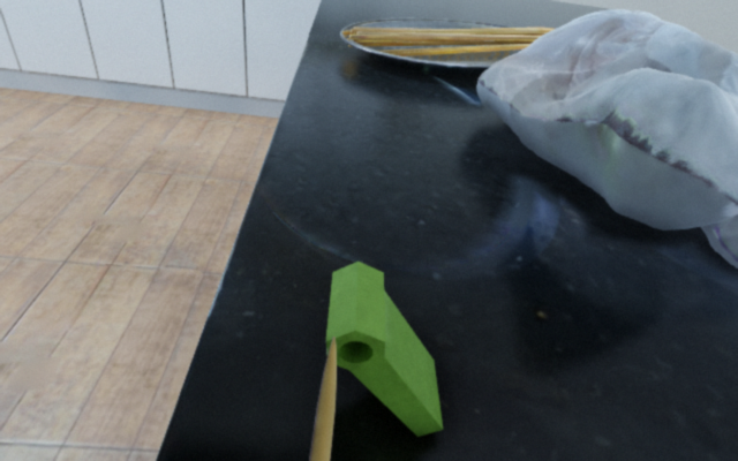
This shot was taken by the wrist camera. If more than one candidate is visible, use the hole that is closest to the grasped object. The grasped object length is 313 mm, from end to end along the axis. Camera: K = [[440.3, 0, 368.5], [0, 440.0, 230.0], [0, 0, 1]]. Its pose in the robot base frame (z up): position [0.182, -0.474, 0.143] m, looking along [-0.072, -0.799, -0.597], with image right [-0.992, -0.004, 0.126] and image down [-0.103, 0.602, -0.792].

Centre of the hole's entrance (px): (355, 352)
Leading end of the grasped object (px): (334, 337)
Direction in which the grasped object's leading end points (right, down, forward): [0.00, -0.51, 0.86]
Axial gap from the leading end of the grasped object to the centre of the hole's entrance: 0.14 cm
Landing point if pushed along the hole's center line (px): (334, 333)
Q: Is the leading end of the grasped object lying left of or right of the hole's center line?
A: Left
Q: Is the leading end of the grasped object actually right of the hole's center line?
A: No
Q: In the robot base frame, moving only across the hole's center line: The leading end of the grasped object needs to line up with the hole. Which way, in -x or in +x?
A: -x
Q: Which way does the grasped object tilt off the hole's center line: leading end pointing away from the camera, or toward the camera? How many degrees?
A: Away, 6°
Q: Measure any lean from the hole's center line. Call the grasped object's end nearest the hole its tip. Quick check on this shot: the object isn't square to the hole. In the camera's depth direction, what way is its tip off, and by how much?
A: Away from the camera, 6°
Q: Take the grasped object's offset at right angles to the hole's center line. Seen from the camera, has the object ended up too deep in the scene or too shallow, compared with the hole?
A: Too shallow
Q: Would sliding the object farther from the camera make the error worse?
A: No
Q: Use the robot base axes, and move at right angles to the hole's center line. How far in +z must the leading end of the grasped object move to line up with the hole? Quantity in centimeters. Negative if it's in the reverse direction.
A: -0.74
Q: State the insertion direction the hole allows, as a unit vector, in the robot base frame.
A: [0.00, -1.00, 0.00]
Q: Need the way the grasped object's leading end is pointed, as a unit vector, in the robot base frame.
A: [-0.01, -0.99, -0.10]
